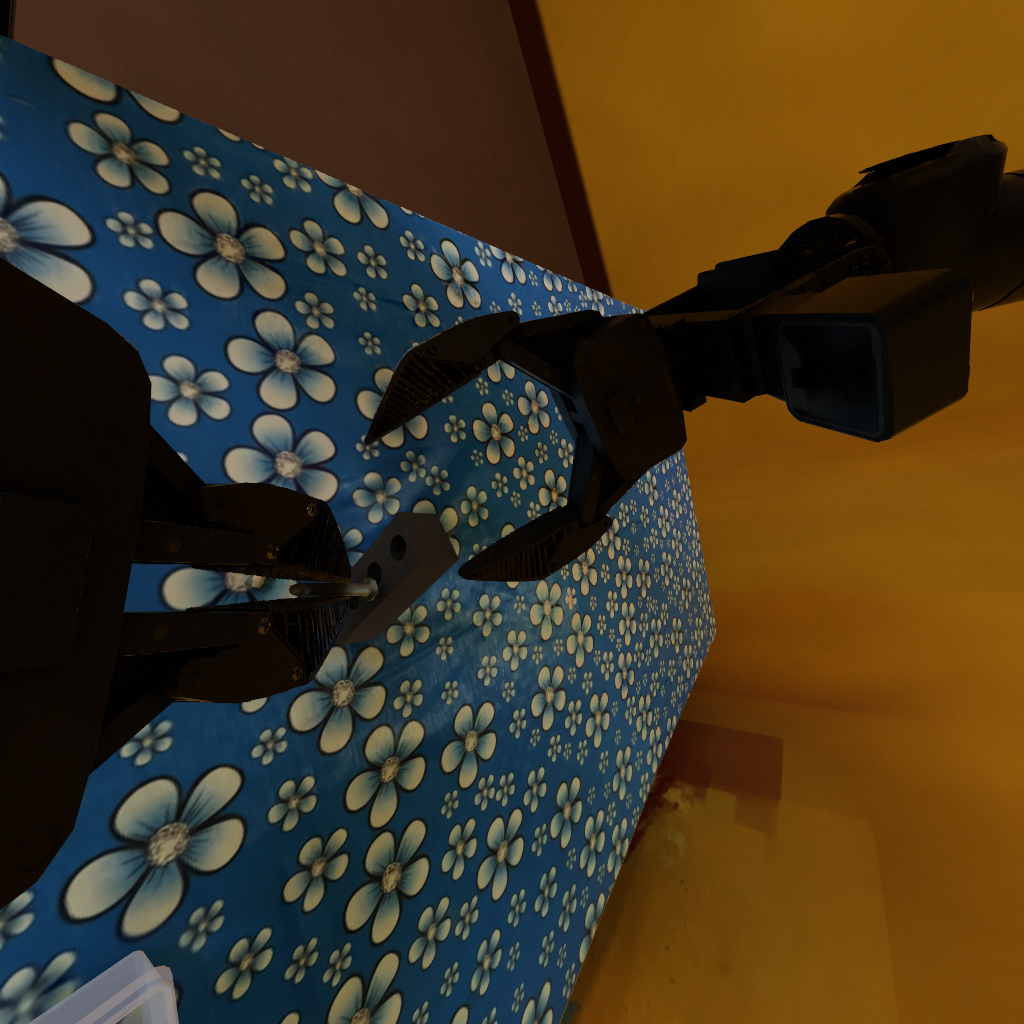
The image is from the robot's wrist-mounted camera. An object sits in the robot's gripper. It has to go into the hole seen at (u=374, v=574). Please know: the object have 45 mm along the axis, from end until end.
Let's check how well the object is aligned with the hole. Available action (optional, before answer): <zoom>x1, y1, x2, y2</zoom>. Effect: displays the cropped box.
<zoom>290, 520, 430, 660</zoom>
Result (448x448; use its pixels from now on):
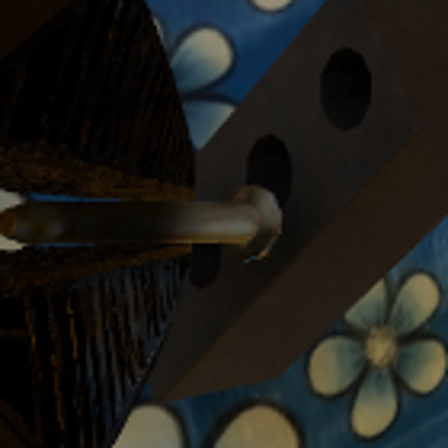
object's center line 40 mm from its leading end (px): (41, 222)
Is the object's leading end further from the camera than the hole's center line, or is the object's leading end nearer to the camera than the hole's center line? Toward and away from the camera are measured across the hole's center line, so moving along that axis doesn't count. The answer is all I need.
nearer
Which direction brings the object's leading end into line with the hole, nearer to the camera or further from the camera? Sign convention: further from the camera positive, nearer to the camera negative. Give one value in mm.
7.3
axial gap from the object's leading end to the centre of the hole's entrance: 6.6 mm
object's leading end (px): (262, 222)
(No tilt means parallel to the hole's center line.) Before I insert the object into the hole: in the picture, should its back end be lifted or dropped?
Dropped
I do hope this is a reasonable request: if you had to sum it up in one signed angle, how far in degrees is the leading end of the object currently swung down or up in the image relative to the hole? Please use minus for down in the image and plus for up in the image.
-5°
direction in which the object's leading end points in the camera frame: [0.42, 0.16, 0.89]
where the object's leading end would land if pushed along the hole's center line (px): (298, 218)
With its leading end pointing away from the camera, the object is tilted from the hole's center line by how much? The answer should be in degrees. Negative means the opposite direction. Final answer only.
14
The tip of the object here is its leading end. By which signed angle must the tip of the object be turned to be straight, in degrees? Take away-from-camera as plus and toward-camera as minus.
-14°
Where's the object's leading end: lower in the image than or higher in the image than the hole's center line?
lower
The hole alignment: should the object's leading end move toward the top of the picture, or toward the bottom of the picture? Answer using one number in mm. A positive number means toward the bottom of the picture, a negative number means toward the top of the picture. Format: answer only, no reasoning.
-7.5
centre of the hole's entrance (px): (269, 174)
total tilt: 15°
